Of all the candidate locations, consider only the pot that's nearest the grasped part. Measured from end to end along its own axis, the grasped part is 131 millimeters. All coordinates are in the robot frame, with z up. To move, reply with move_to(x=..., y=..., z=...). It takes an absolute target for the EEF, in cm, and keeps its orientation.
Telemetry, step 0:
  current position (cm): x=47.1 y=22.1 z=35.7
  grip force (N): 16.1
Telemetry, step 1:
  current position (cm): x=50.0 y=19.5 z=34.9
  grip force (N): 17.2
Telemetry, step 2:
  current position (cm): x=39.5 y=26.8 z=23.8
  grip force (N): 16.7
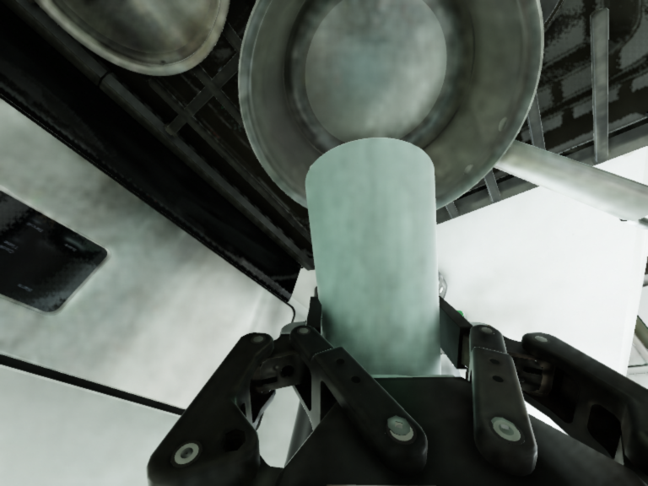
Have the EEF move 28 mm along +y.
move_to(x=39.5, y=29.6, z=23.8)
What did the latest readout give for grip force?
16.7 N
